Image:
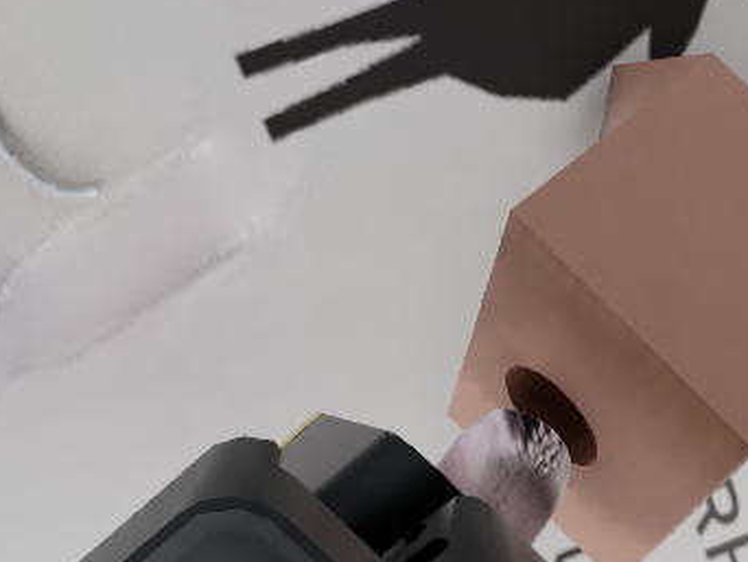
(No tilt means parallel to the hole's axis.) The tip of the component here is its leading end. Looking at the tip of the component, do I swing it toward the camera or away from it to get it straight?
Toward

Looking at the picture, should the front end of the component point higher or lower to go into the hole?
lower

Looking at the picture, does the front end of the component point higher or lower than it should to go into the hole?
higher
